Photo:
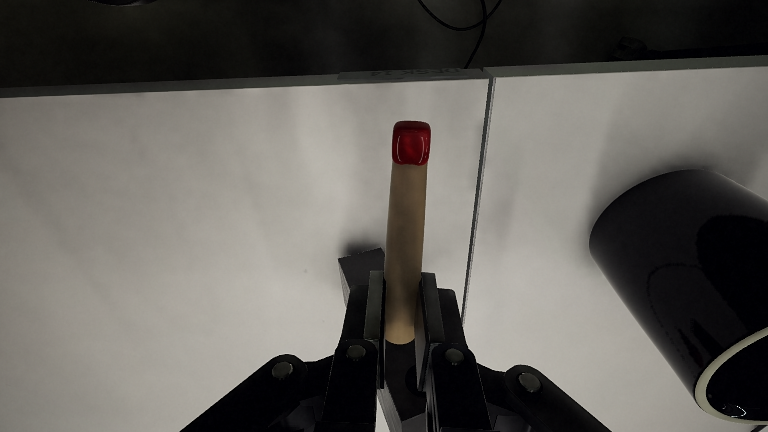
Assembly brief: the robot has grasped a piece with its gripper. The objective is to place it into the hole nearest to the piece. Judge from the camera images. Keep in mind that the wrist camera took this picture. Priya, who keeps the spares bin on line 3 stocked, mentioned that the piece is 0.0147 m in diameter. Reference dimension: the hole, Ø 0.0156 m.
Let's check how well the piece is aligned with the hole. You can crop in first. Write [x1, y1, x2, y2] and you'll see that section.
[280, 200, 490, 410]
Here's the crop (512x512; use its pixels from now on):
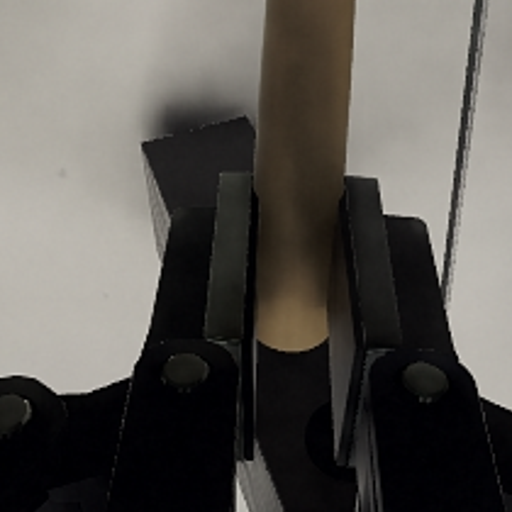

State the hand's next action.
Tilt the piece's back end 4° left and 5° toward the camera, pivoting on its leading end. Move the piece 10 mm right and 5 mm toward the camera. Then guide it straight in.

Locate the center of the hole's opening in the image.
(348, 438)

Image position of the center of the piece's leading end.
(289, 316)

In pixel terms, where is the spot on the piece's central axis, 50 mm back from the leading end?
(306, 59)

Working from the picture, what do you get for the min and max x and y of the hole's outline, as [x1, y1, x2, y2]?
[304, 399, 392, 481]

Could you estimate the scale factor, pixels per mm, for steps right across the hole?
5.6

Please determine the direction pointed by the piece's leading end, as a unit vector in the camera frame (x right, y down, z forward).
[-0.03, 0.88, 0.48]

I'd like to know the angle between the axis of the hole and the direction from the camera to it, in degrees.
31°

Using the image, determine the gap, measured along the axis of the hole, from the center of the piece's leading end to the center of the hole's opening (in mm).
27 mm

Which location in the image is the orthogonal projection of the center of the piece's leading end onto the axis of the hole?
(351, 344)

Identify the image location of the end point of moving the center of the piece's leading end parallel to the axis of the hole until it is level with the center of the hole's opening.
(292, 409)

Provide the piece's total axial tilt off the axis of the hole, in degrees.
6°
